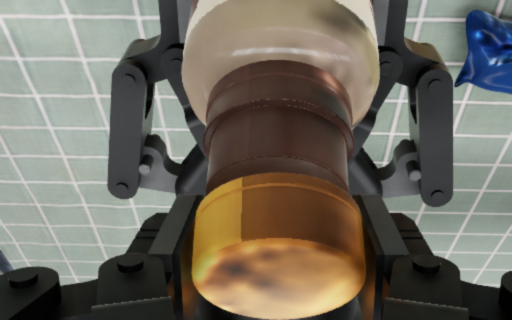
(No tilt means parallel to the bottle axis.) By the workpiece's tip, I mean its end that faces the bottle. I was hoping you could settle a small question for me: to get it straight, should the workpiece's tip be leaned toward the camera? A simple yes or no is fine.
Yes
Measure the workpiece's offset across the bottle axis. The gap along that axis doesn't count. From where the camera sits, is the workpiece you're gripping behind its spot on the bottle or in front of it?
Behind
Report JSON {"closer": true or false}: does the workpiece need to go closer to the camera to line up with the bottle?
{"closer": true}
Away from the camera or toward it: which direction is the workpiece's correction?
Toward the camera.
